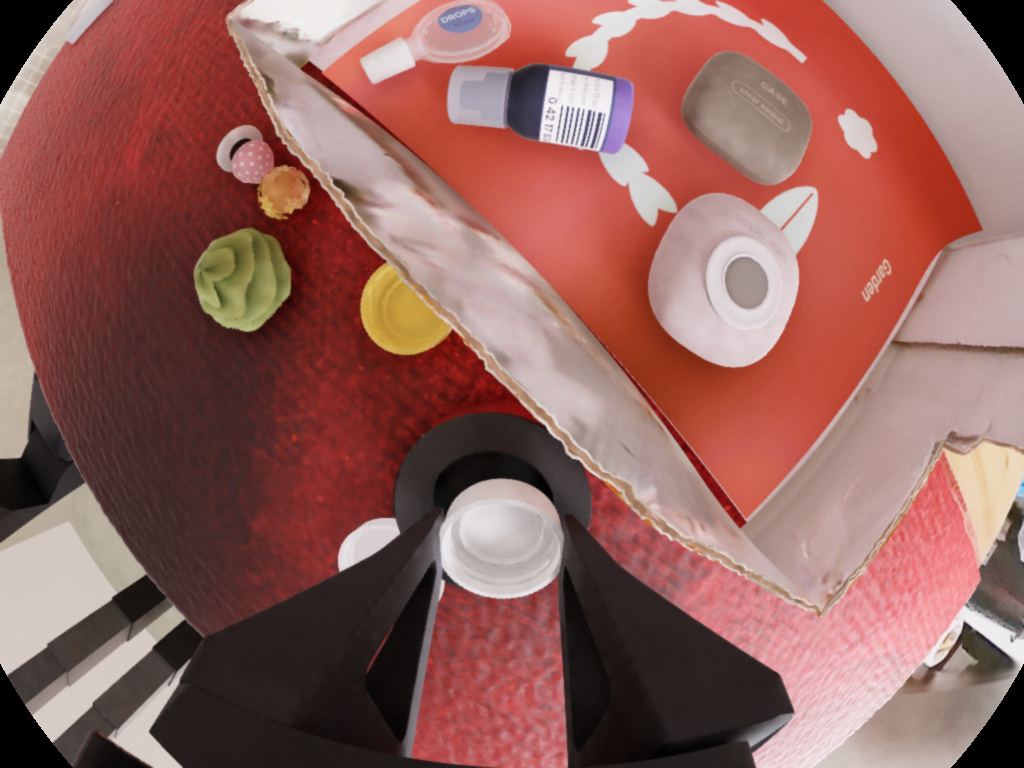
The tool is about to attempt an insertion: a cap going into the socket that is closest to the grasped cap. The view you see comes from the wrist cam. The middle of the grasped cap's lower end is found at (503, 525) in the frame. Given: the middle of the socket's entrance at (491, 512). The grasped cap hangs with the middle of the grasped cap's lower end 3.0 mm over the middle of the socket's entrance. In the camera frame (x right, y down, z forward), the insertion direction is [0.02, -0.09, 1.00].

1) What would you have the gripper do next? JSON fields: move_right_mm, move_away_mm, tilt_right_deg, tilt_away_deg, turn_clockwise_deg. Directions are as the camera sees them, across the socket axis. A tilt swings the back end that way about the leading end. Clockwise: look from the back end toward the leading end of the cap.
{"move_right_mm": -4.1, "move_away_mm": -2.5, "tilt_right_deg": -1, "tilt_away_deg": -9, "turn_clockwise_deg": 0}
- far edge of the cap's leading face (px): (497, 567)
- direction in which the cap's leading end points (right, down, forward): [0.02, -0.24, 0.97]
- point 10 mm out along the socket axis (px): (488, 526)
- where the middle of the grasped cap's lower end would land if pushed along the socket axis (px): (503, 521)
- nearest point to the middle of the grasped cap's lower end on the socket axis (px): (490, 516)
